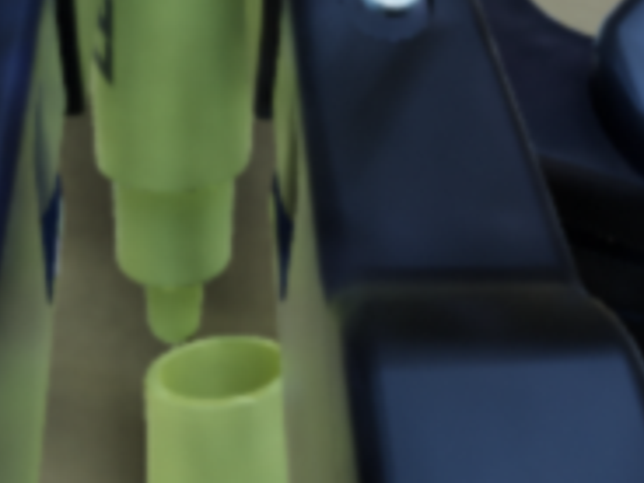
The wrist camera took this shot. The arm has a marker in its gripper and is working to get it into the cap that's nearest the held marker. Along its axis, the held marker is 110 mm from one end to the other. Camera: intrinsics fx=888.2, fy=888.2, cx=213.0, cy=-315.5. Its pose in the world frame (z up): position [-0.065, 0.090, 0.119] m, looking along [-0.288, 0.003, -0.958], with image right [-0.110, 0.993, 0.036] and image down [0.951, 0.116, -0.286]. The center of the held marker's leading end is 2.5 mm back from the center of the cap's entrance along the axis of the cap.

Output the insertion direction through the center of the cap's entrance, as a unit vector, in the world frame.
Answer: [0.98, 0.19, 0.00]
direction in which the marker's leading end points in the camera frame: [0.01, 1.00, -0.07]
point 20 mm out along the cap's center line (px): [206, 155]
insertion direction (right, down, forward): [0.08, 0.96, -0.28]
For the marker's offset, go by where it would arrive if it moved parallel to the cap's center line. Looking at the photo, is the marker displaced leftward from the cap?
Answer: Yes
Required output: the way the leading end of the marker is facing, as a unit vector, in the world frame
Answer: [0.97, 0.12, -0.22]
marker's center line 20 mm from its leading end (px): [173, 147]
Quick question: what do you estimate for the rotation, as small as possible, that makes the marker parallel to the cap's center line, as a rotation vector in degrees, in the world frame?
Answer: [2, -12, 4]
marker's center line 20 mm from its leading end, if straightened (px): [161, 135]
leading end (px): [174, 345]
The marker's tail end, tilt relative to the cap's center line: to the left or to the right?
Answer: right
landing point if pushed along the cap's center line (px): [175, 372]
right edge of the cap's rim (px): [284, 360]
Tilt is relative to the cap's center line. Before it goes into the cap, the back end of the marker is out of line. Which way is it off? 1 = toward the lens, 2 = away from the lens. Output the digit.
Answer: 1
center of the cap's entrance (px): [221, 367]
